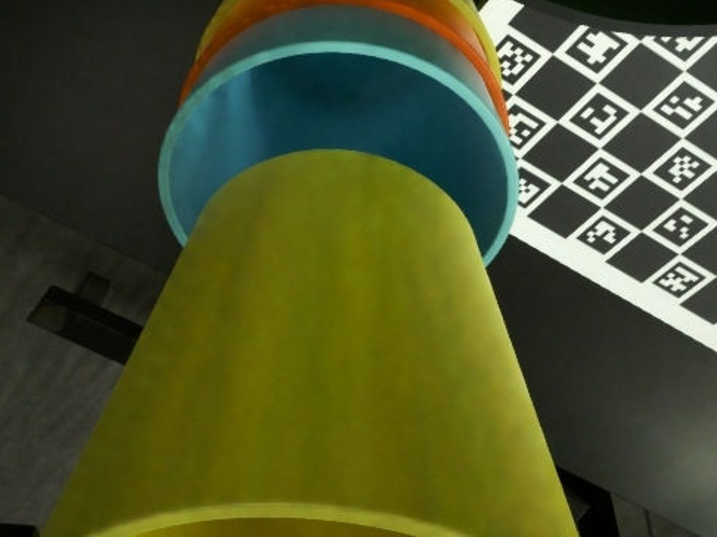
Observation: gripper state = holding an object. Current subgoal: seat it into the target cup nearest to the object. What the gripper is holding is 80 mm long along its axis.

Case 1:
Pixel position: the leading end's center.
[333, 261]
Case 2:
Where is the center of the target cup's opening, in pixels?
[335, 198]
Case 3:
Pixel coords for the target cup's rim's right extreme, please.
[506, 211]
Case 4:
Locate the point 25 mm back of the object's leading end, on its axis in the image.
[327, 355]
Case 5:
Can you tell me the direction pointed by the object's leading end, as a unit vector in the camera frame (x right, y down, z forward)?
[0.07, -0.53, 0.84]
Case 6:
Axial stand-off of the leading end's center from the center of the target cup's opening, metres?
0.0161 m
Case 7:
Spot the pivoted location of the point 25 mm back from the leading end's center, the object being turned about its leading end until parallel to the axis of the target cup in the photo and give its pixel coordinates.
[326, 359]
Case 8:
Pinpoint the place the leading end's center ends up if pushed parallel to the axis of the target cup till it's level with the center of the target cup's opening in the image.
[337, 209]
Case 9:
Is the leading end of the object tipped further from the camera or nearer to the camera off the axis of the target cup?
further
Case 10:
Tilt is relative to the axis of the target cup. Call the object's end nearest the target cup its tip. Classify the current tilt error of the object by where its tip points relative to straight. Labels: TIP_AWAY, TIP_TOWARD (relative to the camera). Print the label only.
TIP_AWAY
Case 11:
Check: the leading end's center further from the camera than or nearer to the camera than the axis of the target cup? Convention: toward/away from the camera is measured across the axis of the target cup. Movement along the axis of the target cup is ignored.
further
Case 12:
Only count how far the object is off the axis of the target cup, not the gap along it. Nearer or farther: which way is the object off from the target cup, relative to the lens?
Farther
